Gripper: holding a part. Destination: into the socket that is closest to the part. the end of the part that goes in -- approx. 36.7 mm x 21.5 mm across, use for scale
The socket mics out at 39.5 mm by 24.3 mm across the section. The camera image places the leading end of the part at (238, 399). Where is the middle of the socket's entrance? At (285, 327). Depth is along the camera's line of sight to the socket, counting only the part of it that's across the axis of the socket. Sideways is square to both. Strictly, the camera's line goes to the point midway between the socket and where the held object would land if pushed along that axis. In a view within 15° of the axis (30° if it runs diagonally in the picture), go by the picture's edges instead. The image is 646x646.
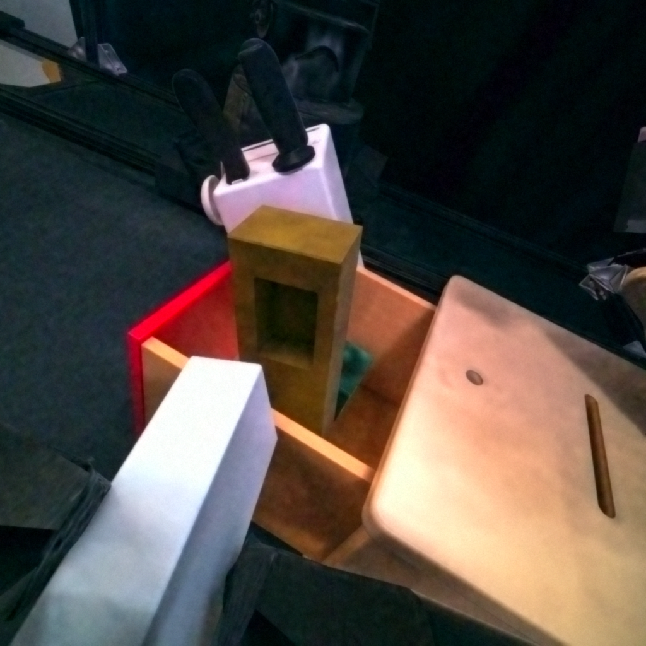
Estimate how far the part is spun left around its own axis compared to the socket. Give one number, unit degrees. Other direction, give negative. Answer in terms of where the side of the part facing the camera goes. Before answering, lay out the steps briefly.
Across its leading end, its midline runs from (206, 395) to (271, 404)
Matched to the socket, that would run from (205, 392) to (271, 406)
So it's rolled about 6° left
So: 6

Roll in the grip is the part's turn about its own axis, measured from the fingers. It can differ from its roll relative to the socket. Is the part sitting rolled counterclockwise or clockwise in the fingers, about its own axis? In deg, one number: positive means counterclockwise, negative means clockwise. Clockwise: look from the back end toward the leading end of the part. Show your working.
Across its leading end, its midline runs from (206, 395) to (271, 404)
Square in the fingers, that would run from (205, 385) to (270, 413)
So it's rolled about 26° counterclockwise
So: 26

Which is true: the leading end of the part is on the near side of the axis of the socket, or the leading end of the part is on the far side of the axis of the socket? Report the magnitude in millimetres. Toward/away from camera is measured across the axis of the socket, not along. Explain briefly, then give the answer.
Leading end at (238, 399), socket at (285, 327)
Gap along the axis ≈ 37.5 mm
Pushed straight in, it lands at (285, 326)
Its miss has a component of 1.1 px to the near side
Scale that way ≈ 1.84 px/mm
Offset = 1.1 / 1.84 = 0.6 mm
So: 0.6 mm to the near side

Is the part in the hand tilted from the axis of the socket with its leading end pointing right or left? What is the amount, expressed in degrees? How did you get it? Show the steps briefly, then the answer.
Leading end at (238, 399)
50 mm back along its center line: (153, 586)
If it were straight, that would be at (125, 574)
The difference has a component of 30.3 px right
At about 4.72 px/mm, that's 30.3 / 4.72 = 6.4 mm
Its back end leans asin(6.4 / 50) = 7° that way, so its leading end points left
So: 7° left
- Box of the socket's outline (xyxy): [253, 276, 318, 371]
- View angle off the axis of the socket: 46°
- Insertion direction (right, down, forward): [0.32, -0.59, 0.74]
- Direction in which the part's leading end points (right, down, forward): [0.20, -0.65, 0.73]
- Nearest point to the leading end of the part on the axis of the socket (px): (237, 400)
